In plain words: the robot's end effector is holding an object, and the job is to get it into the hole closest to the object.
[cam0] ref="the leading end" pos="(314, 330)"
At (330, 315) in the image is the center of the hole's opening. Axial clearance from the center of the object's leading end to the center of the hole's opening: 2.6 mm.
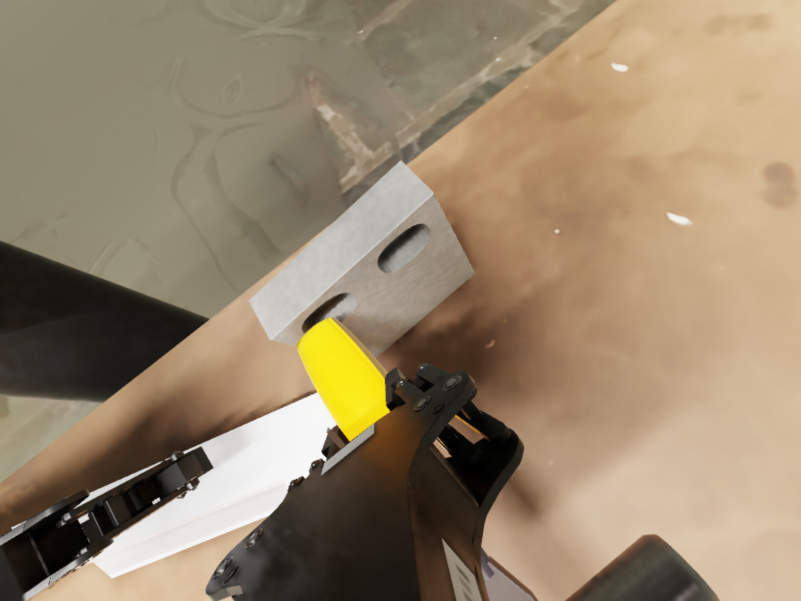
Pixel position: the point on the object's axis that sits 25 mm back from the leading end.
(341, 367)
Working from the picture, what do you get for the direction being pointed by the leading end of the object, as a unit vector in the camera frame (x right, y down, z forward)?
[-0.61, -0.71, 0.35]
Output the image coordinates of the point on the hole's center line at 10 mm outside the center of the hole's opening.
(340, 329)
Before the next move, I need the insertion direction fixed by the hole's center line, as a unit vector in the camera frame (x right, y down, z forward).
[-0.56, -0.71, 0.42]
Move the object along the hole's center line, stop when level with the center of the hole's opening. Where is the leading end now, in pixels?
(312, 326)
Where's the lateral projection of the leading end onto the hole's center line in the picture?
(333, 318)
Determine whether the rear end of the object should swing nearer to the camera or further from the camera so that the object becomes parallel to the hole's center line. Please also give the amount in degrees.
4 degrees nearer
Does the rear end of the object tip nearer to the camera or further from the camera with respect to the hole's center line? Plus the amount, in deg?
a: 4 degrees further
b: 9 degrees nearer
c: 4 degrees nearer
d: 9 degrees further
a
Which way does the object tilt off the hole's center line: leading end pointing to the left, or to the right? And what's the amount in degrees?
3 degrees left
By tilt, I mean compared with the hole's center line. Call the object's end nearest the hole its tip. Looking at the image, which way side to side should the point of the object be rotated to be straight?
Right
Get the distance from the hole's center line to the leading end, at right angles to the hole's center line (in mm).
11.0
